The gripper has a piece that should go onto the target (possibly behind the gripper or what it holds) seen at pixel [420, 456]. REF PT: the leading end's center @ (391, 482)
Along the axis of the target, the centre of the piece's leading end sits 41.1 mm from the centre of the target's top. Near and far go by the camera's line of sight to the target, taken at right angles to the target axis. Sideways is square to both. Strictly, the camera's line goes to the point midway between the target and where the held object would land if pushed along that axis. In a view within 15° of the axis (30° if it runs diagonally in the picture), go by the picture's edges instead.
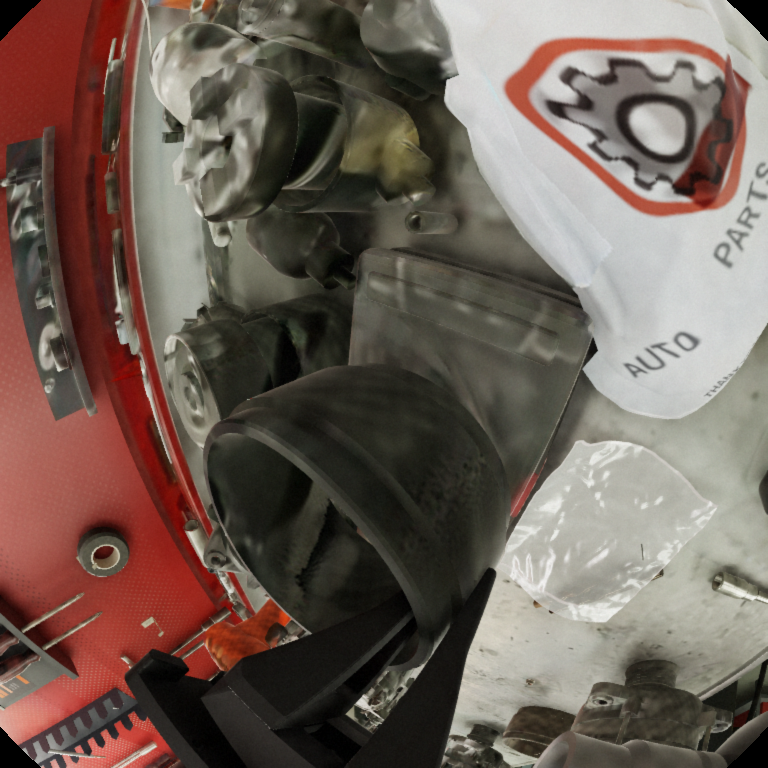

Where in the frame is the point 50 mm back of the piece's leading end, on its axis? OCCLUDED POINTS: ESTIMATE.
(317, 545)
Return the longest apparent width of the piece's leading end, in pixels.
241 px
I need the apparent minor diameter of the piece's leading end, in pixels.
167 px
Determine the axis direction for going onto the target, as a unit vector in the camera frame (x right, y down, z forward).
[0.59, -0.36, 0.73]
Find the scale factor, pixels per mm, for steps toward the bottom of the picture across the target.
1.7
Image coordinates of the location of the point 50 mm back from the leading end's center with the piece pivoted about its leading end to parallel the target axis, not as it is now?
(317, 549)
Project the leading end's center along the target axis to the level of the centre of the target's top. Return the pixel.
(434, 441)
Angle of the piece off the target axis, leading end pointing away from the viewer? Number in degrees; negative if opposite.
+3
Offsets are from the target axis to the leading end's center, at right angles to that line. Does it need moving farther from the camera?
Yes.
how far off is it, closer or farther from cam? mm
closer, 16.1 mm
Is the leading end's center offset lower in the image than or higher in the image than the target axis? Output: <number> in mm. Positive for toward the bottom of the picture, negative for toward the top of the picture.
-0.2
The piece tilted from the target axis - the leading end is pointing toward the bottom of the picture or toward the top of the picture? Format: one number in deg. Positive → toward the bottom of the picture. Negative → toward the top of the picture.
+1
